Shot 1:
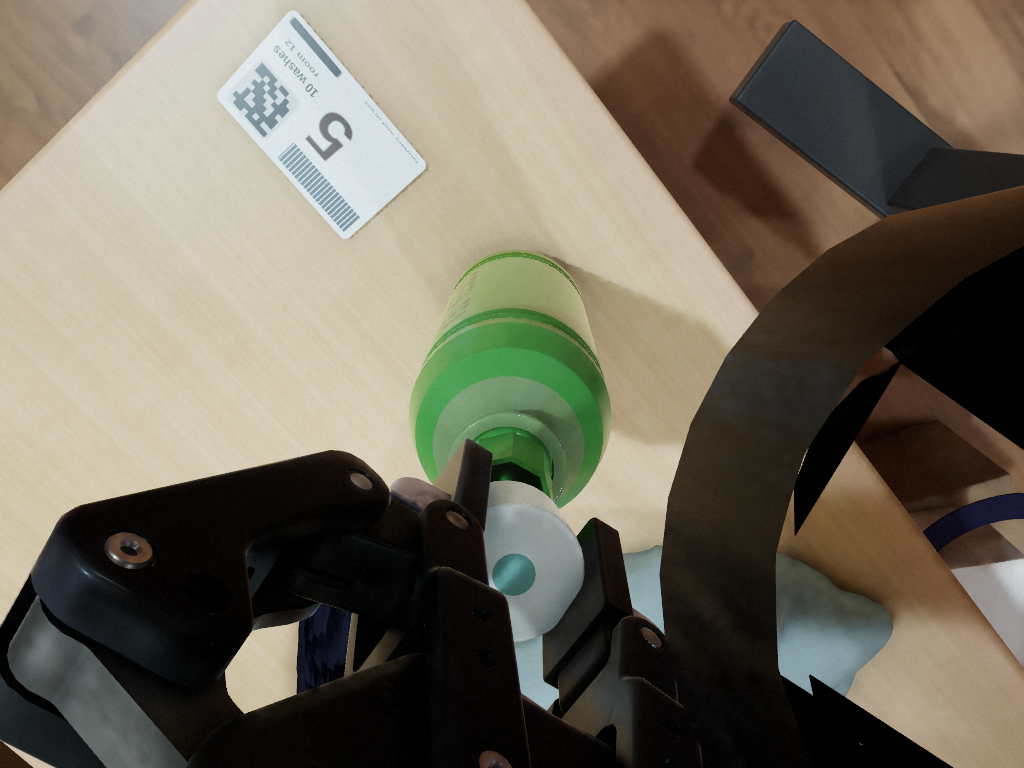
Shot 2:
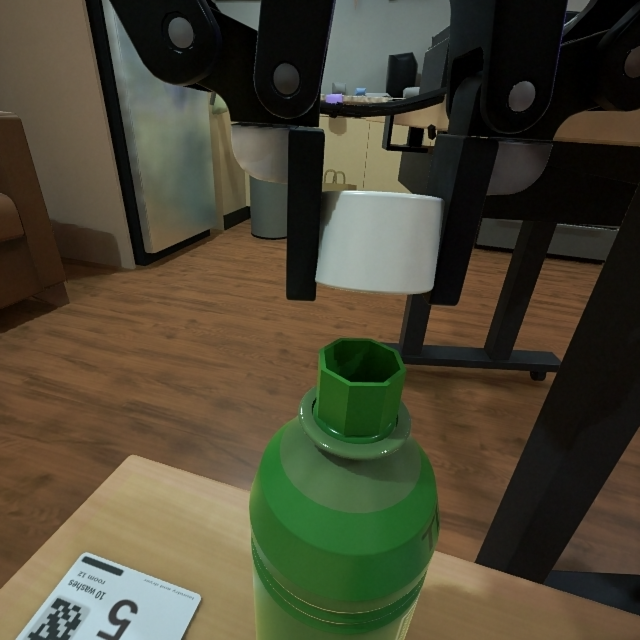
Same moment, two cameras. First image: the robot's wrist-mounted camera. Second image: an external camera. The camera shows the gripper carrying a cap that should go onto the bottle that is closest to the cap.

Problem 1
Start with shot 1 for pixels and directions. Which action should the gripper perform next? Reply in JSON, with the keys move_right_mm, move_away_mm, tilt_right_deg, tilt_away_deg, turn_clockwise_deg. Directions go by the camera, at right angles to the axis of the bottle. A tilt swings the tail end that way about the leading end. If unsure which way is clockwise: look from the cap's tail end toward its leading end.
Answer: {"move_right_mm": -0.1, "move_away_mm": 0.3, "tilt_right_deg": -7, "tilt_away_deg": 11, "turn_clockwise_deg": 0}
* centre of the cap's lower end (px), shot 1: (503,543)
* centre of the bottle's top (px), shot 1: (505,500)
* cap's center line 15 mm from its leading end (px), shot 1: (510,565)
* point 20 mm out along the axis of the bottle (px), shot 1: (503,538)
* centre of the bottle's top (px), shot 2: (361,359)
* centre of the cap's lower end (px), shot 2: (370,283)
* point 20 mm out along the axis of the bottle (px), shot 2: (369,293)
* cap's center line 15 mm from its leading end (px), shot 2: (376,221)
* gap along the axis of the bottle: 2.27 cm
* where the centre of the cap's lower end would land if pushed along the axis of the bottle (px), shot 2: (361,359)
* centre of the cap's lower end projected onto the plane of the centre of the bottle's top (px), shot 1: (505,499)

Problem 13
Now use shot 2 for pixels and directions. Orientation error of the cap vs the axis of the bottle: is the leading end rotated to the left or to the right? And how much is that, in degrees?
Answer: 2 degrees right

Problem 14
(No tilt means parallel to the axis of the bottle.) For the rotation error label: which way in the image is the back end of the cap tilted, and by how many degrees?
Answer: Left, 2°
